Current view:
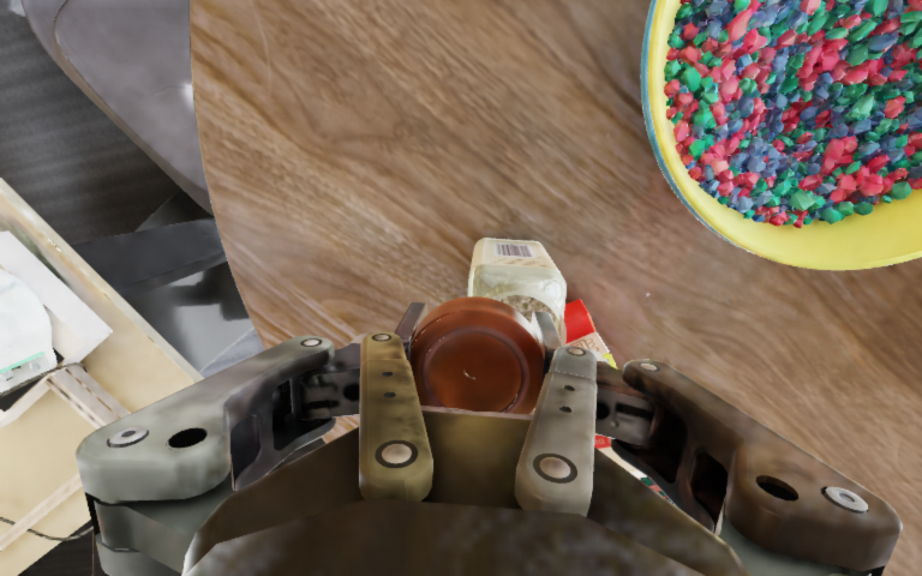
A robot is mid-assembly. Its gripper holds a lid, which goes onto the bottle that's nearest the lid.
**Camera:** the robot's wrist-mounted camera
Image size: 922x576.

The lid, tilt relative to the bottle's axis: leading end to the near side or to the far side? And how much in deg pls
1° to the near side
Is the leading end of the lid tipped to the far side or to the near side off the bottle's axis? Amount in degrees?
1° to the near side
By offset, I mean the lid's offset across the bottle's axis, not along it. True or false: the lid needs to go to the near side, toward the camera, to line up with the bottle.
False
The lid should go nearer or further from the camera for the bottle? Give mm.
Further, 3.0 mm.
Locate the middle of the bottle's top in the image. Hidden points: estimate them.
(517, 337)
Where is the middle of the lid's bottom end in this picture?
(475, 358)
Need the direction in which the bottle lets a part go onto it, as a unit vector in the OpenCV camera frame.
[0.07, -0.28, 0.96]
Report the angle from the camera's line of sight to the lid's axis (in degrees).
27
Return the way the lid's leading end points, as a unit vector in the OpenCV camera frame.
[0.05, -0.29, 0.95]
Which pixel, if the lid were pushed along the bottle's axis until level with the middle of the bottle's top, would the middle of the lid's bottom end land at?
(477, 331)
